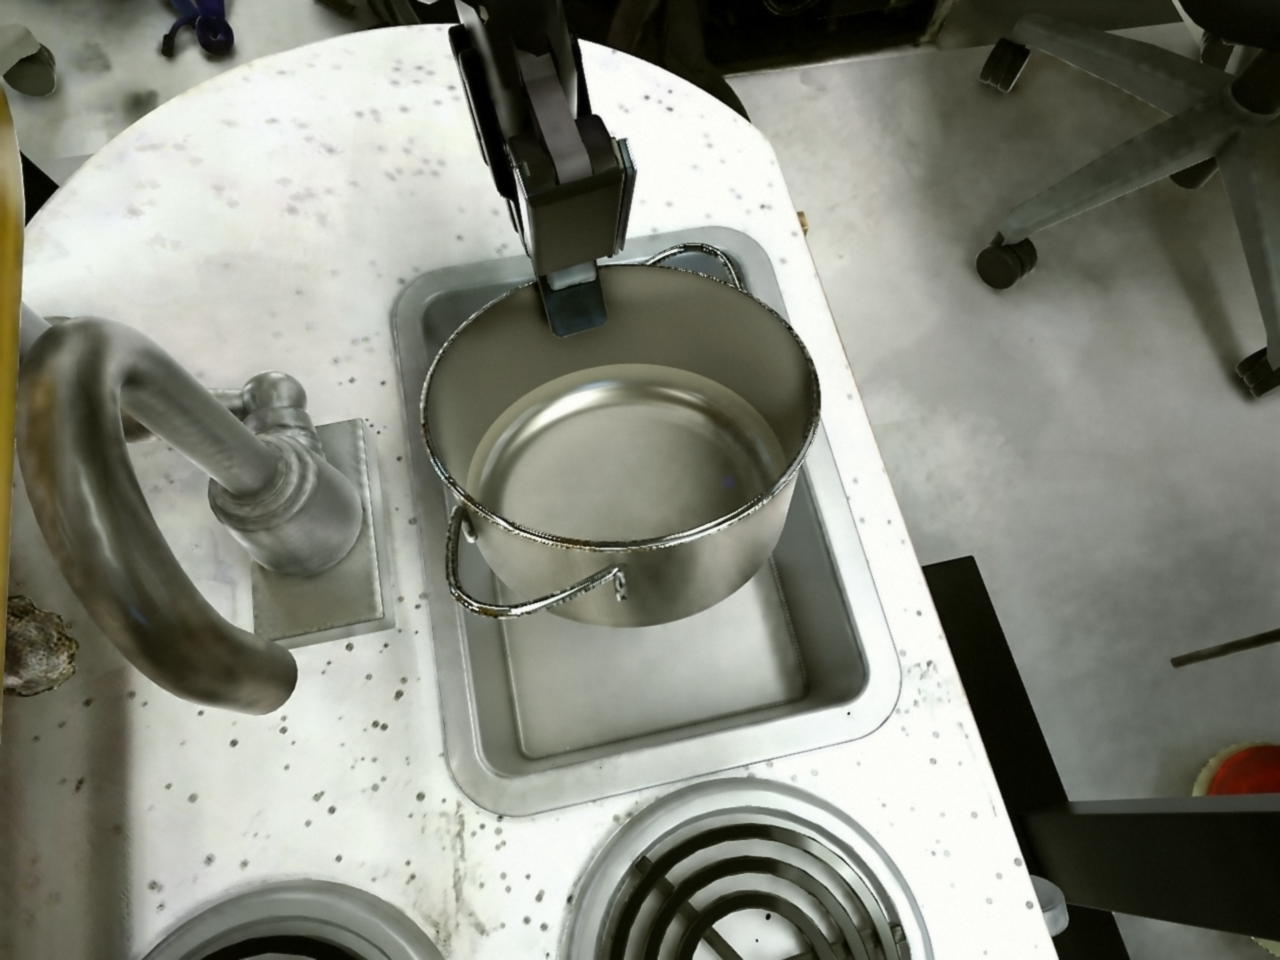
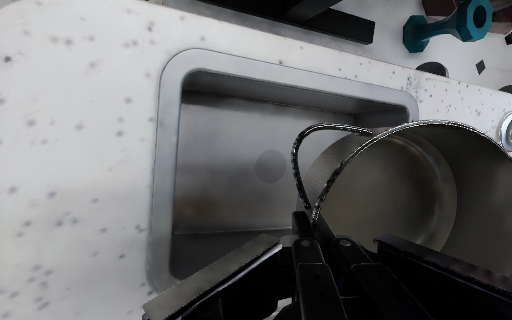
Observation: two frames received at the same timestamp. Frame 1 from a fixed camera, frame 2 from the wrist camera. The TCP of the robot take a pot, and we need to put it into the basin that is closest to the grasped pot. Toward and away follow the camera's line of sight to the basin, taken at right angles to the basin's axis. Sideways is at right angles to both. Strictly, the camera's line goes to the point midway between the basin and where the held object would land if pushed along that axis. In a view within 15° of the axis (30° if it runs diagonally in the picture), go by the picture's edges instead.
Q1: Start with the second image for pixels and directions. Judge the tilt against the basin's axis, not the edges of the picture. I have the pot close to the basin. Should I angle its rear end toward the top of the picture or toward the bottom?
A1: Top
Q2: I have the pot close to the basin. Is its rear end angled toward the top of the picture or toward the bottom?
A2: Bottom
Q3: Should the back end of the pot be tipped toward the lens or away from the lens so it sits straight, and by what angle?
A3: Away from the lens, 17°
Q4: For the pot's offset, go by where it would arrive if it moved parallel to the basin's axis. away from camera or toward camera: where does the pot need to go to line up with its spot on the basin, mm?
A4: toward camera, 26.5 mm
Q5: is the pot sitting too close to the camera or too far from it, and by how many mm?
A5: too far from the camera, 26.5 mm
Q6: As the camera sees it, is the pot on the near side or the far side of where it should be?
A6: the far side
